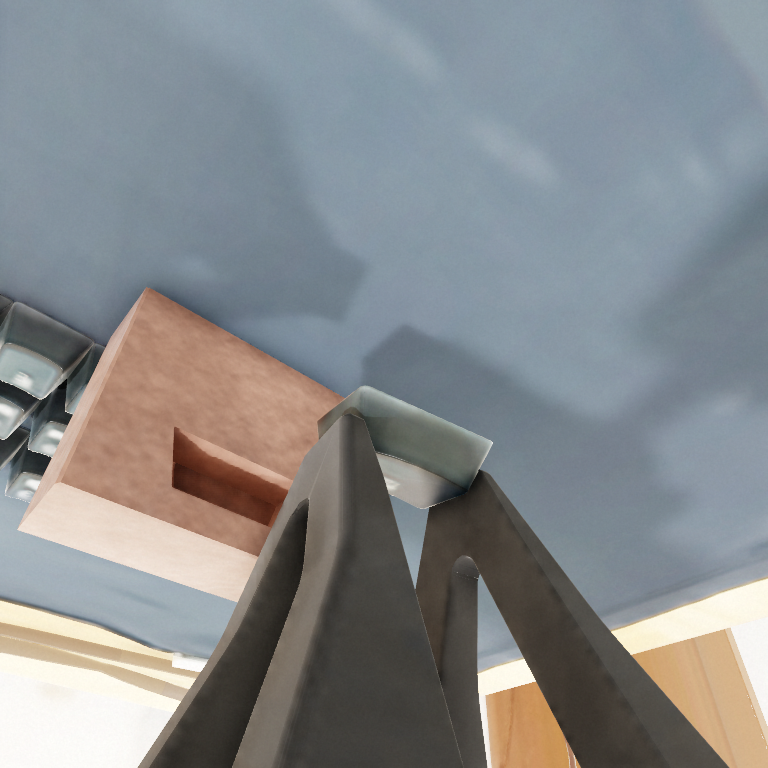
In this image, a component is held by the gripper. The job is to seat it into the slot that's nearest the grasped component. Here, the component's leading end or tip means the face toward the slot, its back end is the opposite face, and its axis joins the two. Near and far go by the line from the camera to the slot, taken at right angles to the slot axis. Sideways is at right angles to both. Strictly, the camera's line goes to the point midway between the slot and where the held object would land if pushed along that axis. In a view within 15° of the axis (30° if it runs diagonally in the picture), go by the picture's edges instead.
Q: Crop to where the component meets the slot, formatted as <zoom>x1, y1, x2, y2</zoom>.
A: <zoom>100, 340, 520, 760</zoom>
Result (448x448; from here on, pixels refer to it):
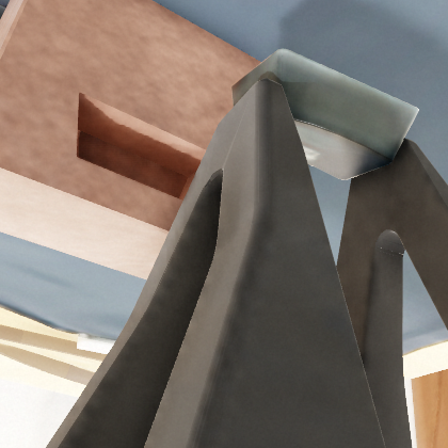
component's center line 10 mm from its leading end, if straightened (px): x=331, y=112
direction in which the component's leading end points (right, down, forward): [-0.53, 0.42, 0.73]
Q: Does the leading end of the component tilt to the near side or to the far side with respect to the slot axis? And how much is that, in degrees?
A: 13 degrees to the far side
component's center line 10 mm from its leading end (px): x=324, y=119
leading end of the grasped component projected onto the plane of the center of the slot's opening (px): x=219, y=187
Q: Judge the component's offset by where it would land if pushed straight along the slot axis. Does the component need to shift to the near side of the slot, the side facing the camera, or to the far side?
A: near
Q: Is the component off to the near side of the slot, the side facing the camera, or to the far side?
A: far
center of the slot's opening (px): x=146, y=153
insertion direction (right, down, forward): [-0.65, 0.51, 0.56]
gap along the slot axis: 0.0223 m
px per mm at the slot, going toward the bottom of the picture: 5.4
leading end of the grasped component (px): x=293, y=138
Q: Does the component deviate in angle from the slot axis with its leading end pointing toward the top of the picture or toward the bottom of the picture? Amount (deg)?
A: 1 degree up
